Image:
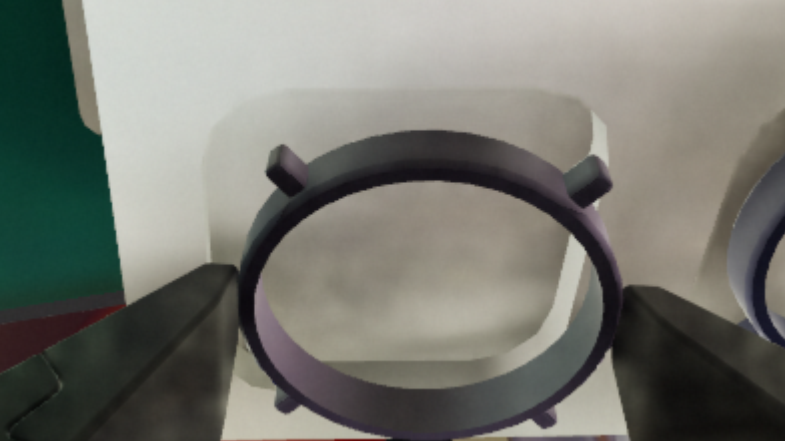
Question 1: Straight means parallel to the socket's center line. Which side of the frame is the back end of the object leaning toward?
Left
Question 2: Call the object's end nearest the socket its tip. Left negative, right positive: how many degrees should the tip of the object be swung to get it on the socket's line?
-6.1°
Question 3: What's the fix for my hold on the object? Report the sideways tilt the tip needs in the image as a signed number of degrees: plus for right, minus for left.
-6.1°
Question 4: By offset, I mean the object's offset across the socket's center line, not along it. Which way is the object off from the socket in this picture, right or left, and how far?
Right, 2.7 mm
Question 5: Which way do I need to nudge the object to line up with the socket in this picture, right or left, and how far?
Left, 2.7 mm
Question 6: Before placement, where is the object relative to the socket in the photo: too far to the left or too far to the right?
It's too far to the right.
